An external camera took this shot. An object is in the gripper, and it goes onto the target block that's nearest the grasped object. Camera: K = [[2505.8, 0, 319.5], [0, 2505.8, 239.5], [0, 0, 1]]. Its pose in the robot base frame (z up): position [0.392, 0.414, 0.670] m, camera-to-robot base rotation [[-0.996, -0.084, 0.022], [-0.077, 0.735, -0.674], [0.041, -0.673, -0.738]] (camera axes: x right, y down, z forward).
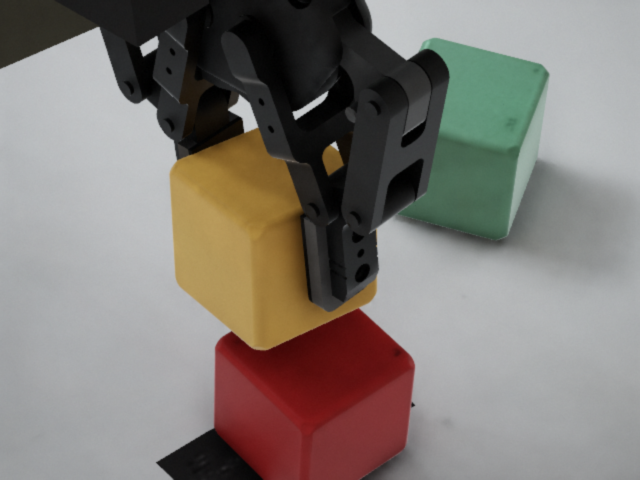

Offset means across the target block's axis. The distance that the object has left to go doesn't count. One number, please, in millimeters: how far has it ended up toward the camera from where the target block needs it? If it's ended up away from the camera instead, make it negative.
-8.5 mm
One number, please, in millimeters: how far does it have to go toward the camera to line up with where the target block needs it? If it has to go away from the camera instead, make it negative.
+8.5 mm
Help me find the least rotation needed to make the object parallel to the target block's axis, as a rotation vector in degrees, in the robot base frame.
[-12, -4, 0]
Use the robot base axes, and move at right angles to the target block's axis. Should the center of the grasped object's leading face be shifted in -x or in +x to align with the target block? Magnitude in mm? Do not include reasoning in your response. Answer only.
-x, 14.0 mm
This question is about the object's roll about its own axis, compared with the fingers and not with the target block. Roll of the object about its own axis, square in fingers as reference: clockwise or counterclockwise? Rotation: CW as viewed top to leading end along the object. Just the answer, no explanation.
clockwise
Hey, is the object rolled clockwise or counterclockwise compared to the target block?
clockwise
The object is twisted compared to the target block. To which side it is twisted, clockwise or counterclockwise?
Clockwise
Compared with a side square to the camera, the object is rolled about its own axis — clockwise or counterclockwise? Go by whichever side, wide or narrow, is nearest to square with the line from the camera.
counterclockwise
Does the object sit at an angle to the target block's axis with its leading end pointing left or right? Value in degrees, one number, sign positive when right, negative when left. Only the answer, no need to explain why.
3
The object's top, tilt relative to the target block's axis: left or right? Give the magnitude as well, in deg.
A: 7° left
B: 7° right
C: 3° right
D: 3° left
D
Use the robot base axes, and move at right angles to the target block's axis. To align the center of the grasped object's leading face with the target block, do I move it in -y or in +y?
+y
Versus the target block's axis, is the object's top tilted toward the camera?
no
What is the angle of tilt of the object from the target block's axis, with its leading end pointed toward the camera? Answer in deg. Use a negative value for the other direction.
12
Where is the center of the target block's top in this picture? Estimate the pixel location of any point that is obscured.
(315, 349)
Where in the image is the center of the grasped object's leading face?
(275, 293)
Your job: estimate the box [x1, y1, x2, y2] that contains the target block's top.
[212, 272, 418, 430]
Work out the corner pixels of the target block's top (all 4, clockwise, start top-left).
(212, 339), (323, 272), (418, 359), (306, 430)
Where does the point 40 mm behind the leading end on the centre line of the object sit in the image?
(273, 190)
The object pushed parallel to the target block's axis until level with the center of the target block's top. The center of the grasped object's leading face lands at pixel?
(274, 327)
